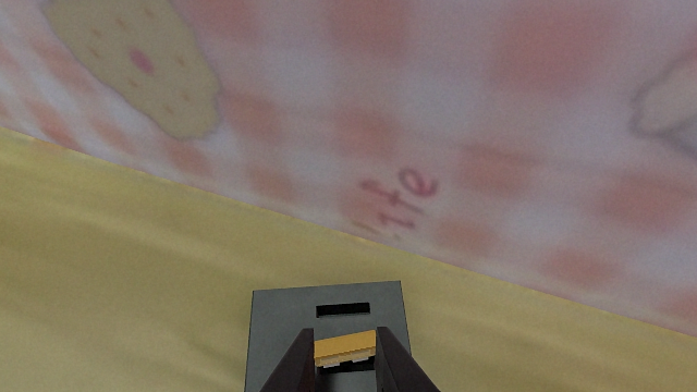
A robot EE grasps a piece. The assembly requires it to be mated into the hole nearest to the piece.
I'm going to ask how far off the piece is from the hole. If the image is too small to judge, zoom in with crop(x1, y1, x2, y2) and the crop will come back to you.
crop(290, 282, 400, 392)
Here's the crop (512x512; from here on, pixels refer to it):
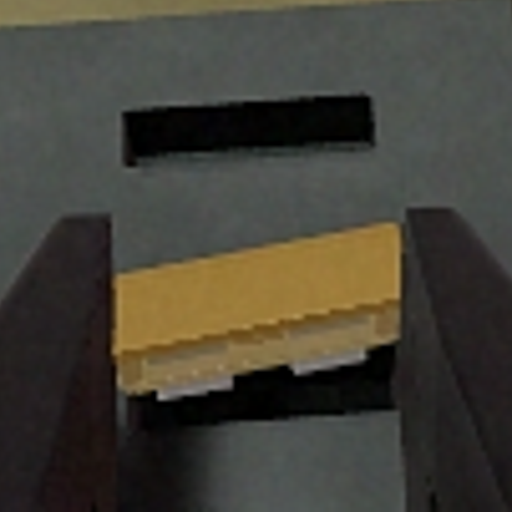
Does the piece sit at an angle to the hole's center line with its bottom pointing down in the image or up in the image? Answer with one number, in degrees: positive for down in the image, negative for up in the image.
3
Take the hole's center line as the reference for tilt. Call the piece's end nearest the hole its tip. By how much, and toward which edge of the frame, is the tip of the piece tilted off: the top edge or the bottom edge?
3° toward the bottom edge
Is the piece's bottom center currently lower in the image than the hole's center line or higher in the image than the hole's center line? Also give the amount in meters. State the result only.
lower, 0.0007 m
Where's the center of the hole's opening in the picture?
(262, 386)
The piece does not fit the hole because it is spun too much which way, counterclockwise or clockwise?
counterclockwise
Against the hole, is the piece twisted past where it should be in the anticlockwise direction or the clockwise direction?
anticlockwise
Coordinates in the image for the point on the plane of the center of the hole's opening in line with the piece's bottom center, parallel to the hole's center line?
(265, 397)
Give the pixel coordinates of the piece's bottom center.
(262, 376)
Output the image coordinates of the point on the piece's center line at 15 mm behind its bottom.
(254, 303)
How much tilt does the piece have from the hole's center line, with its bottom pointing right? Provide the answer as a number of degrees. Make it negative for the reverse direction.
0
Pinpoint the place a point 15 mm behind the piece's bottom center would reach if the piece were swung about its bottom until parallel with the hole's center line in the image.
(254, 318)
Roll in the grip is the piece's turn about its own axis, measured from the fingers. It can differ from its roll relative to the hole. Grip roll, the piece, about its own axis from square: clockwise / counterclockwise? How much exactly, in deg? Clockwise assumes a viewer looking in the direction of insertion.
counterclockwise, 9 degrees
